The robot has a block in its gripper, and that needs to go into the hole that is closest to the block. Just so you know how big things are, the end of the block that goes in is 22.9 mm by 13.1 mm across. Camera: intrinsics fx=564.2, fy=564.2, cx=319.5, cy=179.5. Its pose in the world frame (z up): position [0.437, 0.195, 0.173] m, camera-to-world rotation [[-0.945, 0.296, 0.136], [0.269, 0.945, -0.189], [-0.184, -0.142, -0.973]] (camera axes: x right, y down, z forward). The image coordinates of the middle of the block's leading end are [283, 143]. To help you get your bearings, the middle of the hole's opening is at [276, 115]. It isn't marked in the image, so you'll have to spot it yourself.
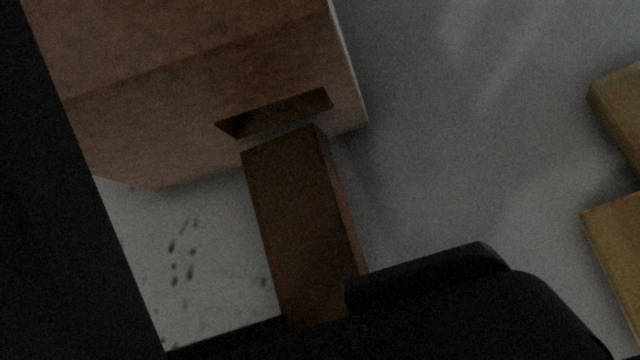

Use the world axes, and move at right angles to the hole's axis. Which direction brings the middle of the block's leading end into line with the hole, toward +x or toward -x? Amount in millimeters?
3 mm -x
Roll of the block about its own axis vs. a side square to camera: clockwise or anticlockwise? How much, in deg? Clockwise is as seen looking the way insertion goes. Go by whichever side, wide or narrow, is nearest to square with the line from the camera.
16° anticlockwise
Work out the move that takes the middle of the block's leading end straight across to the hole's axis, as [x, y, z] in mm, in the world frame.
[-2.7, 0.0, 13.8]
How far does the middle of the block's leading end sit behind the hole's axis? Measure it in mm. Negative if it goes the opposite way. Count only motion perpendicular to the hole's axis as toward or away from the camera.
14
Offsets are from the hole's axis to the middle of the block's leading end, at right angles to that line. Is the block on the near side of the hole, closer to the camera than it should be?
No
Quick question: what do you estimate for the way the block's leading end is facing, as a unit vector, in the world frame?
[0.04, -0.99, -0.10]
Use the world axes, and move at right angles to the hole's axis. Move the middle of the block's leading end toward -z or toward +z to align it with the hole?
+z
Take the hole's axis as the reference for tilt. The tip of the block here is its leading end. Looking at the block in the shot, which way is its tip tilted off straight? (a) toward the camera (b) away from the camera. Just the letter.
b
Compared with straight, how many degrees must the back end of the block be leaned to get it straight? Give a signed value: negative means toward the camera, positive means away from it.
+6°
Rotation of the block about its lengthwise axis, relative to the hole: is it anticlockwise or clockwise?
Anticlockwise
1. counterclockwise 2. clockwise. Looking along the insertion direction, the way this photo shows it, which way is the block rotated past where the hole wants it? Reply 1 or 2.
1
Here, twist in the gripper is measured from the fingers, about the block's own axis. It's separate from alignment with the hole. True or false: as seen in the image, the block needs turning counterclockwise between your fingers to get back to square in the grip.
False
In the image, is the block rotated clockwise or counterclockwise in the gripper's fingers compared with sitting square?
counterclockwise
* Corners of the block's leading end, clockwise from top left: [238, 152], [312, 121], [326, 134], [257, 162]
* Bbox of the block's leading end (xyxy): [238, 121, 326, 162]
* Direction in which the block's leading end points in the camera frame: [-0.28, -0.91, 0.29]
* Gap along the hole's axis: 4 mm
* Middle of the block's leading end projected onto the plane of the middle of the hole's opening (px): [280, 130]
